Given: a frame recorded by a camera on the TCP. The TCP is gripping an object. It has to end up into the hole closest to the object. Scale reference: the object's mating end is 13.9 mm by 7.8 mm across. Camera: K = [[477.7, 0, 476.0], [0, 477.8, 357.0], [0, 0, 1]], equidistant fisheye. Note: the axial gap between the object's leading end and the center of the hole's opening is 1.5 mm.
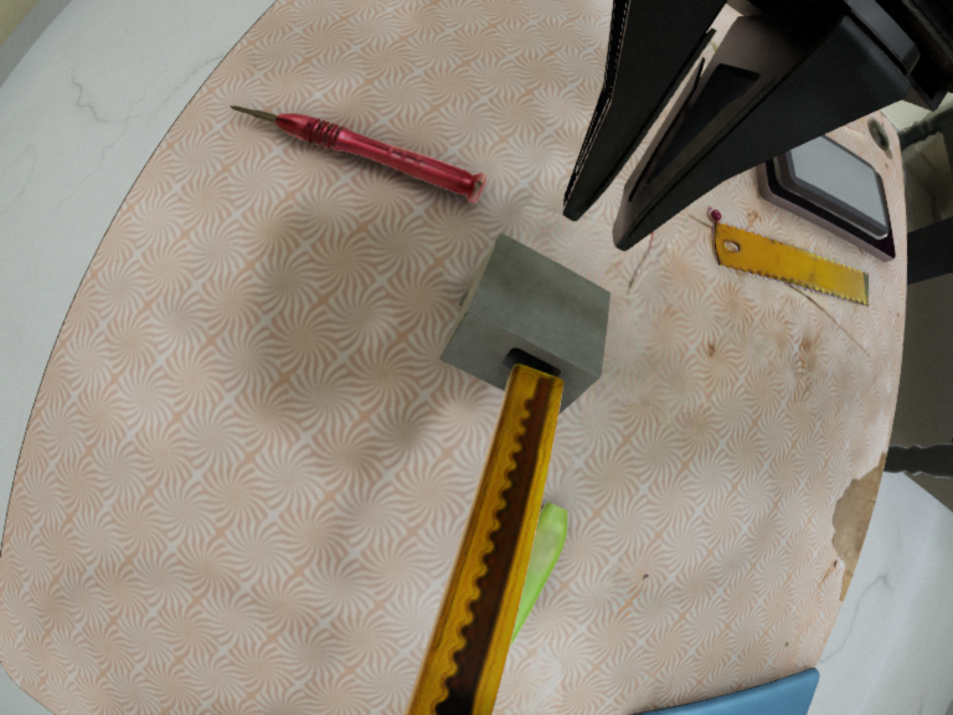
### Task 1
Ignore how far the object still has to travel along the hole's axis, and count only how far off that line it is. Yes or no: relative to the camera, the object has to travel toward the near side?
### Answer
Yes
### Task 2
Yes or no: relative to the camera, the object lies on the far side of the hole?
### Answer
Yes
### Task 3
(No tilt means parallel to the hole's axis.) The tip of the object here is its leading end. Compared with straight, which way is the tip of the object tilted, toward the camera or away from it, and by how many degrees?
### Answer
Away from the camera, 5°
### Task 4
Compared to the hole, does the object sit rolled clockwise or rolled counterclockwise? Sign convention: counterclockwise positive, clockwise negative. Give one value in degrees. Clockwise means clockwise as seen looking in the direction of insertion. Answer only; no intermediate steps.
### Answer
+10
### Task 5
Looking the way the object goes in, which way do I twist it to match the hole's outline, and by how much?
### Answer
Clockwise, 10°
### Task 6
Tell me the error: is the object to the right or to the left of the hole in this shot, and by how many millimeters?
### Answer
To the right, 2.1 millimeters
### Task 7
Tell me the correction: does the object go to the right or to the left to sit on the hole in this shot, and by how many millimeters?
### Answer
To the left, 2.1 millimeters
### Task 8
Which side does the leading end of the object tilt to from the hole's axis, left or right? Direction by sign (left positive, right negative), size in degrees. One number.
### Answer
+1
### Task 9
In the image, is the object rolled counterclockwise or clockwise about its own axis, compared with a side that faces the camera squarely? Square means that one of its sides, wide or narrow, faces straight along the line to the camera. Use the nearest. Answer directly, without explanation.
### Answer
clockwise
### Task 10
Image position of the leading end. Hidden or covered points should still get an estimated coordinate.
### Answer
(536, 378)
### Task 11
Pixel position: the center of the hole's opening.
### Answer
(531, 367)
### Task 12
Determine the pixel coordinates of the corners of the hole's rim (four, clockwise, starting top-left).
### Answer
(513, 345), (563, 371), (547, 387), (499, 363)
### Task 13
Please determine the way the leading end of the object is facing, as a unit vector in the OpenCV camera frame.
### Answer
[0.25, -0.66, 0.71]
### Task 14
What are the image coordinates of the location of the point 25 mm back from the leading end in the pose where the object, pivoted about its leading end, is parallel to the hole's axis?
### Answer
(515, 459)
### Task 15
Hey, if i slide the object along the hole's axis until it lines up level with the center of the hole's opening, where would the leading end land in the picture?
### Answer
(537, 374)
